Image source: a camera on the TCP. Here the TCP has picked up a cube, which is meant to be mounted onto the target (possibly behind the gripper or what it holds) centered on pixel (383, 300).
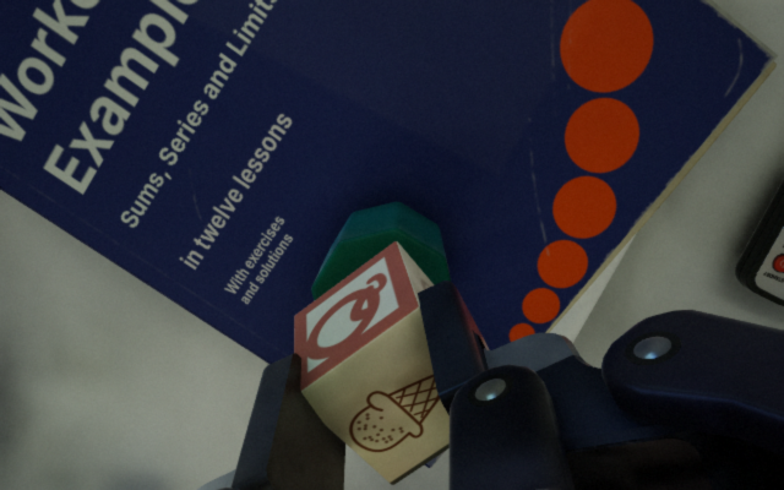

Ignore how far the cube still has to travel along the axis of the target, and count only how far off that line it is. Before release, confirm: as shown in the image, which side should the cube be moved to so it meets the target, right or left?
Left
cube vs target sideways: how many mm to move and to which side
1.0 mm, left
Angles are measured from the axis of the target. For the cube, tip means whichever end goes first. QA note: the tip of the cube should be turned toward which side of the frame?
Right
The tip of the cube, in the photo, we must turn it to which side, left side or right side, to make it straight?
right
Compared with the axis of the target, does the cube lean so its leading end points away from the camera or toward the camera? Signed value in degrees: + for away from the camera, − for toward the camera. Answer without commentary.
-9.9
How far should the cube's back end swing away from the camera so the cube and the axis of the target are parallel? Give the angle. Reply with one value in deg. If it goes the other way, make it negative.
-9.9
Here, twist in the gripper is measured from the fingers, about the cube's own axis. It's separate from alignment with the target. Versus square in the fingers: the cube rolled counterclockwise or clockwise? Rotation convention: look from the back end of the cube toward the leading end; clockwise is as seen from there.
Counterclockwise
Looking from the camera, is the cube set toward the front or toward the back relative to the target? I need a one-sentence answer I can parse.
It is set toward the front.
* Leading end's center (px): x=385, y=323
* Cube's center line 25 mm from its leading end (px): x=402, y=391
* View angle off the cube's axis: 32.8 degrees
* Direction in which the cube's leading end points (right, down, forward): [-0.14, -0.42, 0.90]
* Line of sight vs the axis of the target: 19.6 degrees
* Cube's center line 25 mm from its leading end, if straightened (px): x=382, y=371
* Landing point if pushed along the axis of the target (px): x=388, y=285
